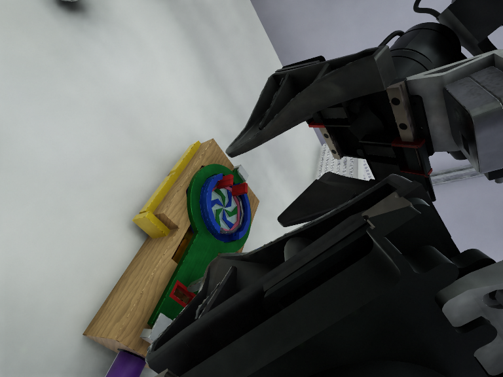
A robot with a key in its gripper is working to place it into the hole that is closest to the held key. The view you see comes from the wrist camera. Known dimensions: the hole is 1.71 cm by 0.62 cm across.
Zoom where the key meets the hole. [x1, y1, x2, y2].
[140, 230, 240, 330]
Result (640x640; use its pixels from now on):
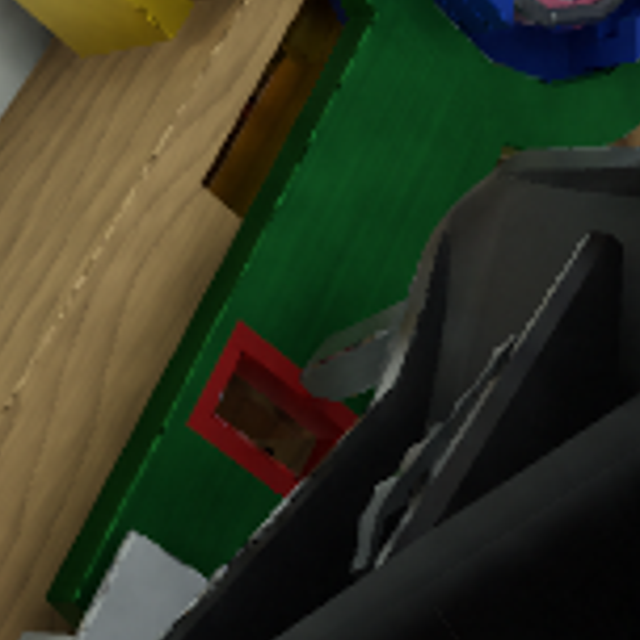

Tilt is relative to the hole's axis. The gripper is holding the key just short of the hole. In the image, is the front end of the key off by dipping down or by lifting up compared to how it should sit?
down

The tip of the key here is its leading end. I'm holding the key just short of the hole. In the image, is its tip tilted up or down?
Down

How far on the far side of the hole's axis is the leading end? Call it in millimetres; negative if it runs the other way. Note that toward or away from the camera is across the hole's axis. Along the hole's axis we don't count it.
2.4

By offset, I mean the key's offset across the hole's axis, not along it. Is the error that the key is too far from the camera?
Yes

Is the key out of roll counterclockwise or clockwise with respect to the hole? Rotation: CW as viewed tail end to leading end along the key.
Clockwise

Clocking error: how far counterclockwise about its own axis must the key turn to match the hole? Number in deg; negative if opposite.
16
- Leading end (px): (341, 415)
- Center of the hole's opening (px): (283, 425)
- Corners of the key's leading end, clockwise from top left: (306, 357), (390, 450), (377, 473), (291, 380)
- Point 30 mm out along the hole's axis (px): (486, 423)
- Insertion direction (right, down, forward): [-0.81, 0.22, 0.54]
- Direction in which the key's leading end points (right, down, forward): [-0.75, 0.48, 0.46]

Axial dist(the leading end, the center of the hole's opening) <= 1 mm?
No
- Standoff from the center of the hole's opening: 6.5 mm
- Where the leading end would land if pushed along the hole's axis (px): (300, 416)
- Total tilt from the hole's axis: 16°
